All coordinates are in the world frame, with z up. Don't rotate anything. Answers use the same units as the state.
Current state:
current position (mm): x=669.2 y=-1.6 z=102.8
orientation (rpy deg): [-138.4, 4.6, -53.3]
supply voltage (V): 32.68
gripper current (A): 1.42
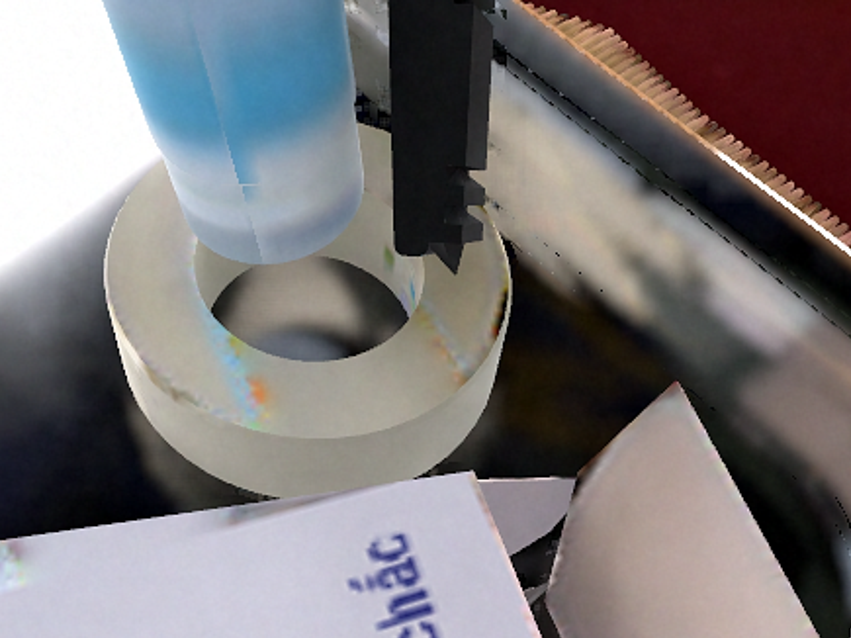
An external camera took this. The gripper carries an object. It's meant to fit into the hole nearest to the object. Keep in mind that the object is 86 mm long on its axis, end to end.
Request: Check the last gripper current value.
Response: 1.42 A
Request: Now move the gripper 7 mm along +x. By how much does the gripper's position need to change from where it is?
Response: x=7.0 y=0.0 z=0.0
